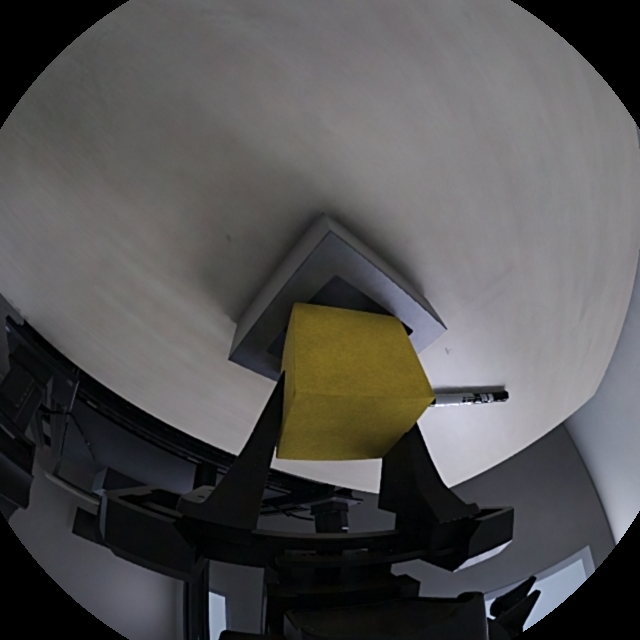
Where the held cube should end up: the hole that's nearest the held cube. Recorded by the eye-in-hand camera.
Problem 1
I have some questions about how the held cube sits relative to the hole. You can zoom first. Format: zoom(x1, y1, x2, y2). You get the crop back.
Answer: zoom(180, 140, 490, 450)
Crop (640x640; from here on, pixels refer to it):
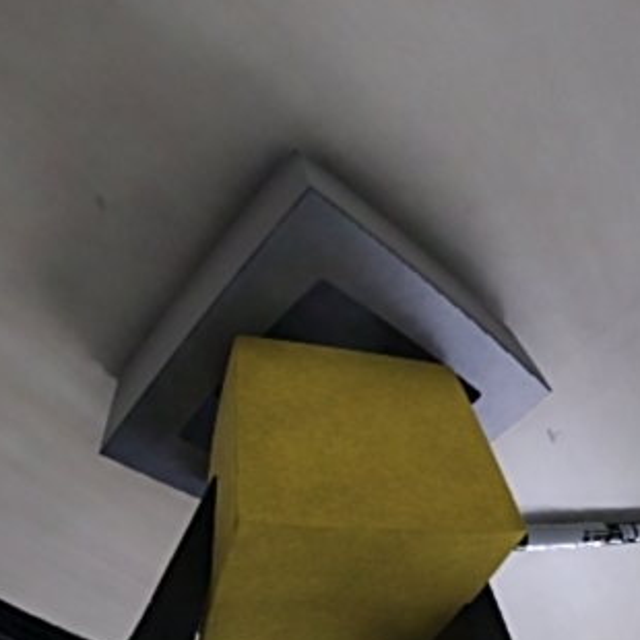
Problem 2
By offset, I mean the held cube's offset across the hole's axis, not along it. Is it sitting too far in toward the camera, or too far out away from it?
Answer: Too far out away from it
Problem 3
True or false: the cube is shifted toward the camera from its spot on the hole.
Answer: False
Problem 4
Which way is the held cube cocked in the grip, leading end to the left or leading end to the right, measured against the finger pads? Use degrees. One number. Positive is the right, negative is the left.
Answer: -3
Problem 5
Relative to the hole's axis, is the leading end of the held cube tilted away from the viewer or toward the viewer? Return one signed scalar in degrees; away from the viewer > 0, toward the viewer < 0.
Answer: 0
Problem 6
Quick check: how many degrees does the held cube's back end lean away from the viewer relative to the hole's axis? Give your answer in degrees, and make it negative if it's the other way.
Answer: 0
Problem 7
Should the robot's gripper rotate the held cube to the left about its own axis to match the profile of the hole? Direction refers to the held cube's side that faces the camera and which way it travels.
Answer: No
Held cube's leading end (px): [321, 432]
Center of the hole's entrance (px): [332, 417]
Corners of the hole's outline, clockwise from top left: [318, 271], [484, 395], [340, 513], [173, 436]
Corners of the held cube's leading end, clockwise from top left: [231, 331], [455, 364], [385, 504], [204, 488]
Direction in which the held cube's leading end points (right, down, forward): [-0.06, -0.60, 0.80]
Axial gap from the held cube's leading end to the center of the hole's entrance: 0.7 mm
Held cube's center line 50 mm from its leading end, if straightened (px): [347, 580]
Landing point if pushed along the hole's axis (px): [321, 431]
